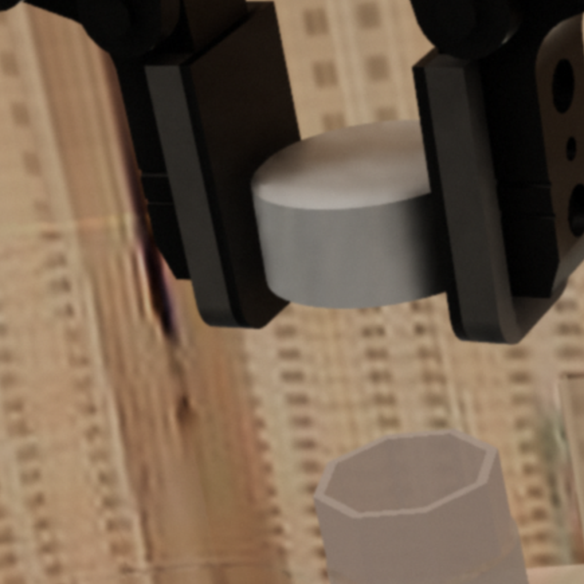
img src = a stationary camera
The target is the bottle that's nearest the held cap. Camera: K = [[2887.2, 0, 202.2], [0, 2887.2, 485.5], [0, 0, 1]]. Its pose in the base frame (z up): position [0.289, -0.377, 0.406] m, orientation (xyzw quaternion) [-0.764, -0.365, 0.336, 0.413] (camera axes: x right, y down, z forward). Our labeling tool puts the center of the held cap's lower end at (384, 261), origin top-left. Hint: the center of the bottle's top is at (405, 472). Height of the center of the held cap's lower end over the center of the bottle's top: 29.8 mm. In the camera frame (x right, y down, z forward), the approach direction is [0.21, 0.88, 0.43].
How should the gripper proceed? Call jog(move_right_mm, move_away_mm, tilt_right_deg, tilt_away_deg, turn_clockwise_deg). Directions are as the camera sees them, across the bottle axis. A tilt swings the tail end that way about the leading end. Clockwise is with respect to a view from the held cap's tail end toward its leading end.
jog(-2.9, 0.1, -3, -2, 0)

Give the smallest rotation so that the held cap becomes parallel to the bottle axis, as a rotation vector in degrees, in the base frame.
[3, 0, 0]

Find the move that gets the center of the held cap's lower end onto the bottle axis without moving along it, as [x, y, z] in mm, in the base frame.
[-1.6, -2.4, 0.0]

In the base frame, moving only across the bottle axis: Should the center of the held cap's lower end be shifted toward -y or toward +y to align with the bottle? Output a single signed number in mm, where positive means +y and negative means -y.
-2.4

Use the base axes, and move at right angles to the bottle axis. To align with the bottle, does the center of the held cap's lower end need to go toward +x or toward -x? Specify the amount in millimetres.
1.6 mm -x

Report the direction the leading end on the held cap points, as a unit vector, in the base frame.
[0.00, -0.06, -1.00]
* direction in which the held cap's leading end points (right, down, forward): [0.16, 0.90, 0.41]
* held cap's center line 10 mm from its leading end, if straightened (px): (370, 189)
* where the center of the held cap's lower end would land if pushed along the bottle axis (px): (427, 468)
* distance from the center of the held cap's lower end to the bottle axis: 2.9 mm
